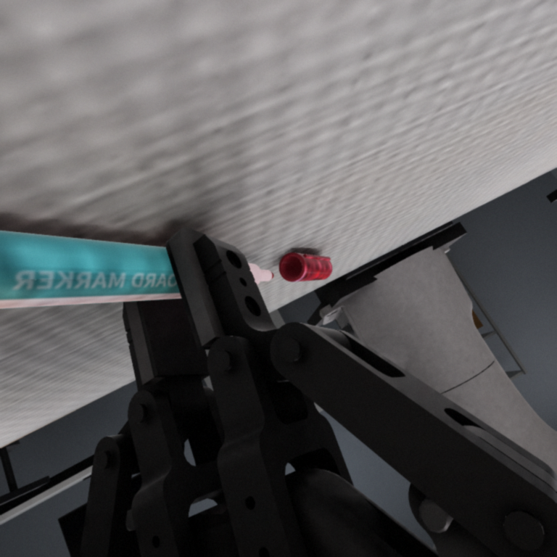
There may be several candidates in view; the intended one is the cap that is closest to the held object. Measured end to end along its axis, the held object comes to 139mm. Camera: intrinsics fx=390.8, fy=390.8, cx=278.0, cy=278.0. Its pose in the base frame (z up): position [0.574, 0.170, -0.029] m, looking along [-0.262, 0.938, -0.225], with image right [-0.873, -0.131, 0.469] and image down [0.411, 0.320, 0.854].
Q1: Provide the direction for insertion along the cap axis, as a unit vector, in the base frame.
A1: [-0.63, 0.78, 0.00]
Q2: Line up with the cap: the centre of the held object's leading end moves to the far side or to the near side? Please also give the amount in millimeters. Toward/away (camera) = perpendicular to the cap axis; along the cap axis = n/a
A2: Far side, 0.3 mm
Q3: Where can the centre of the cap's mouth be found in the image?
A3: (291, 267)
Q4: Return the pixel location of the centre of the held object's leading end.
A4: (272, 275)
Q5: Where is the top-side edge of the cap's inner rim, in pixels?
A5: (291, 256)
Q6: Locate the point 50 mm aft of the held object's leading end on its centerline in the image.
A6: (207, 274)
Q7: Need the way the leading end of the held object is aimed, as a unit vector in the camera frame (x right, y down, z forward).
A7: [0.45, 0.00, 0.89]
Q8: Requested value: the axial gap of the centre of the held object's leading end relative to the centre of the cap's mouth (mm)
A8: 22.7 mm
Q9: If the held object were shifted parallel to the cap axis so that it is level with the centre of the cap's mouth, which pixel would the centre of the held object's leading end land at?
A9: (292, 275)
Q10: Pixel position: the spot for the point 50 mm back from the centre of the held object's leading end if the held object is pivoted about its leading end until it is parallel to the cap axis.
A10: (208, 275)
